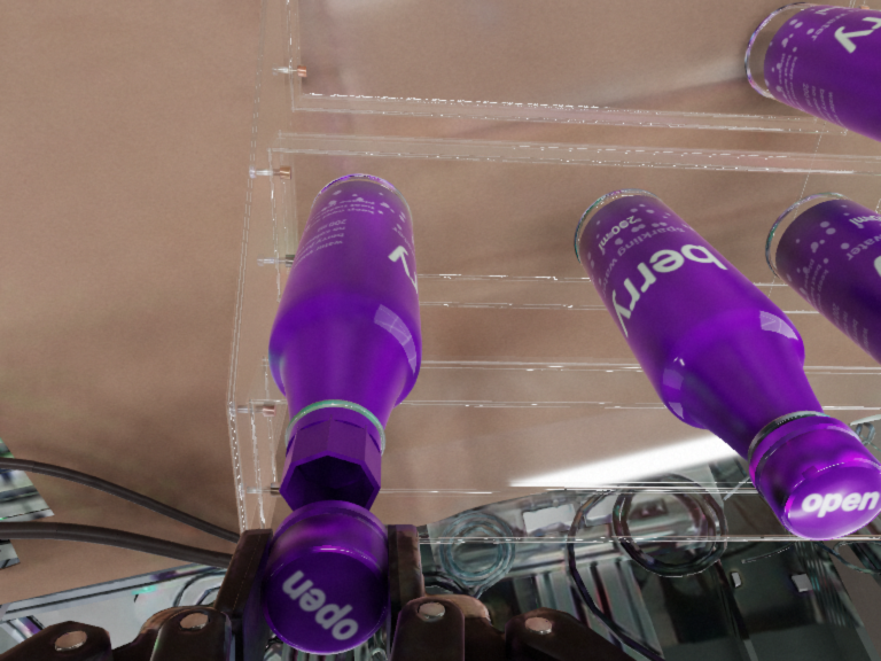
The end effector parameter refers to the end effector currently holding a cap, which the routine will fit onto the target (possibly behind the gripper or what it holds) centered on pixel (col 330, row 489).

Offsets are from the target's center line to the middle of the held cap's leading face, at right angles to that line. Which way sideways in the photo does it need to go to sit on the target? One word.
left
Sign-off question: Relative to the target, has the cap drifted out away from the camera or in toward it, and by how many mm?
Out away from the camera, 12.1 mm
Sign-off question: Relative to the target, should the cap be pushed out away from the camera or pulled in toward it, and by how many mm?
In toward the camera, 12.1 mm
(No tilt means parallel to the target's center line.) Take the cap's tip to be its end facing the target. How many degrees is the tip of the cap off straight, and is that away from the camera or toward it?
15°, away from the camera
